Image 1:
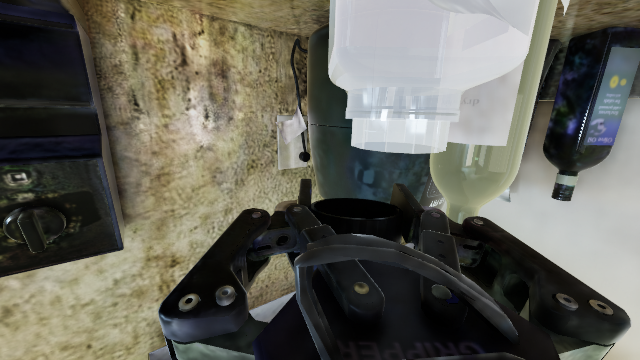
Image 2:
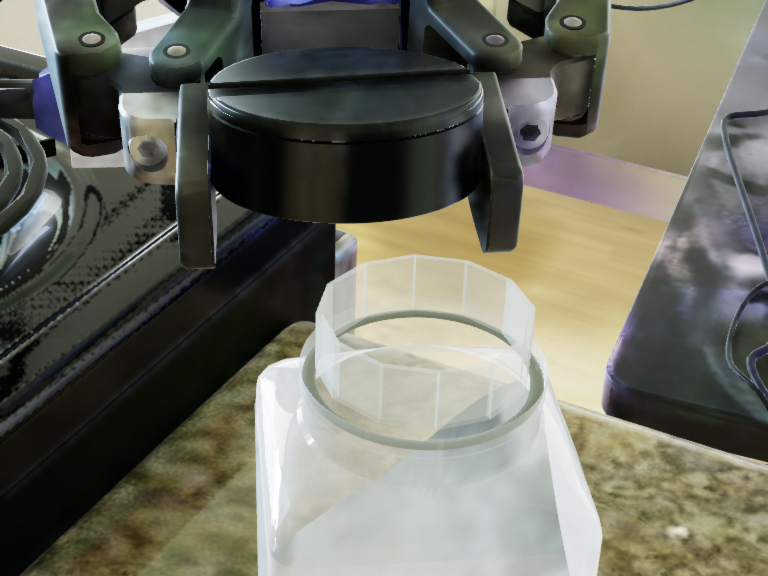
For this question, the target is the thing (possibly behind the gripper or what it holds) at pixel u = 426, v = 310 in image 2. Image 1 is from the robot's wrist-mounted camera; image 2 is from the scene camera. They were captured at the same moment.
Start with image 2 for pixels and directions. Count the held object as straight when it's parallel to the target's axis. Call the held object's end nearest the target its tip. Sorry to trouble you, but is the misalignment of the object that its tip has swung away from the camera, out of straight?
No

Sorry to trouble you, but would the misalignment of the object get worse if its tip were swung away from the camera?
No

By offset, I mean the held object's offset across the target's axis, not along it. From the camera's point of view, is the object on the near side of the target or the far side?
The near side.

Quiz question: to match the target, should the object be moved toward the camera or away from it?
Away from it

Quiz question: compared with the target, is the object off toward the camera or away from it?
Toward it

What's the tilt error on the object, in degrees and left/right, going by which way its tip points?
2° right

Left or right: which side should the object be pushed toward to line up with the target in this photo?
right

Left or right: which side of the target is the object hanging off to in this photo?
left

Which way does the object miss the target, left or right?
left
